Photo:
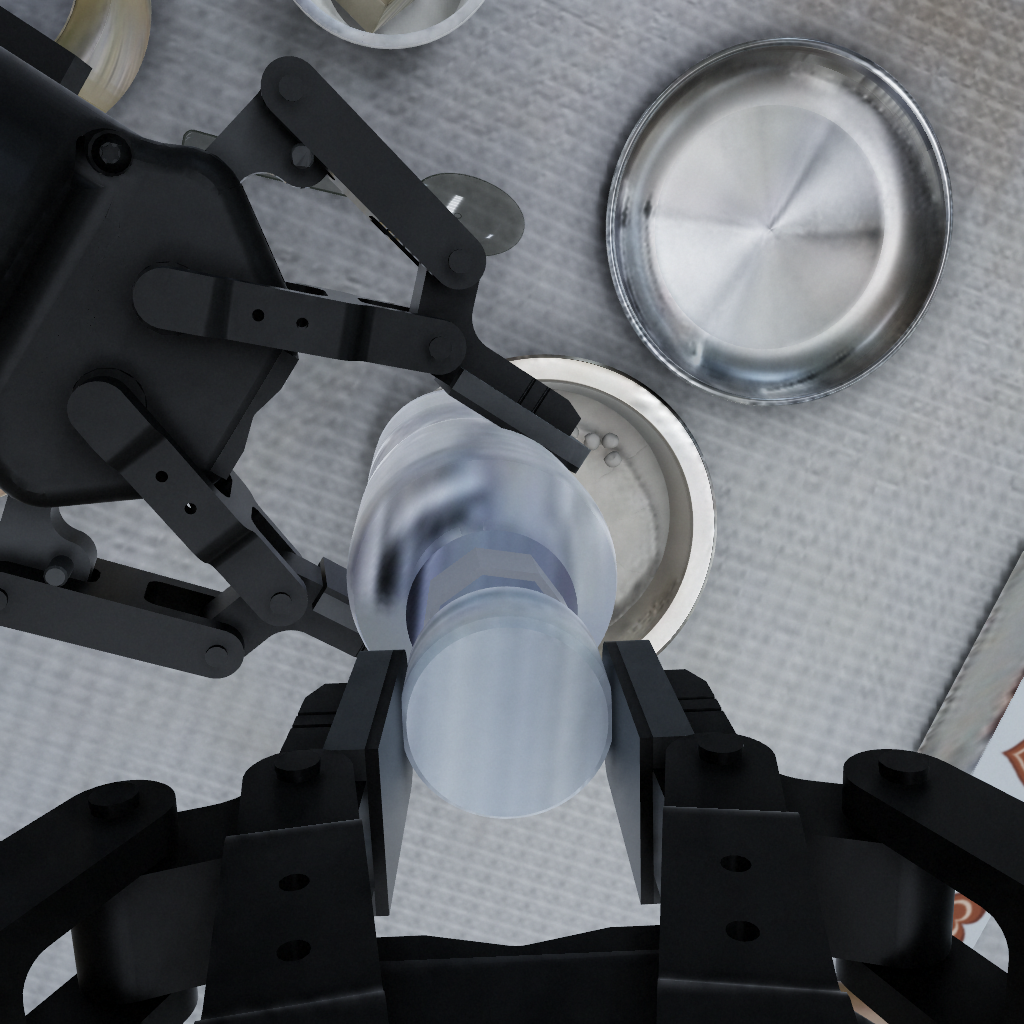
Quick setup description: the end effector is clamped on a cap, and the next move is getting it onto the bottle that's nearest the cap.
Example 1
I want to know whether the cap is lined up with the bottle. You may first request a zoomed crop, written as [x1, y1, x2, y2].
[320, 520, 620, 820]
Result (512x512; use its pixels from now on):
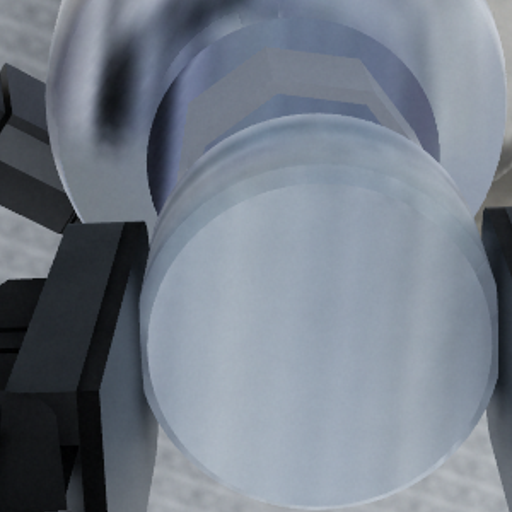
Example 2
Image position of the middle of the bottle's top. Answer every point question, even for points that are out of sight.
(304, 202)
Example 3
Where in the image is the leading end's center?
(315, 275)
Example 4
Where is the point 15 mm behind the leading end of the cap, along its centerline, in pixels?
(319, 340)
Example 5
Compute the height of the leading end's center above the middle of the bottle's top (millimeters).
11.4 mm
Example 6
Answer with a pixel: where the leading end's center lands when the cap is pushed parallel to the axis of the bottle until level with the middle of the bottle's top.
(305, 233)
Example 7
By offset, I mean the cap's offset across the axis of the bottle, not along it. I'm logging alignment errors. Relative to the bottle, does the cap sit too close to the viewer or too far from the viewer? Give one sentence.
It sits too far from the viewer.
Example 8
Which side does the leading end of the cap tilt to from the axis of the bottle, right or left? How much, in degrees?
Right, 3.5°
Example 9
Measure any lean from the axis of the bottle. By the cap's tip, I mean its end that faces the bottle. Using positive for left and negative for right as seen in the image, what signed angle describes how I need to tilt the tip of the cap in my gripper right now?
3.5°
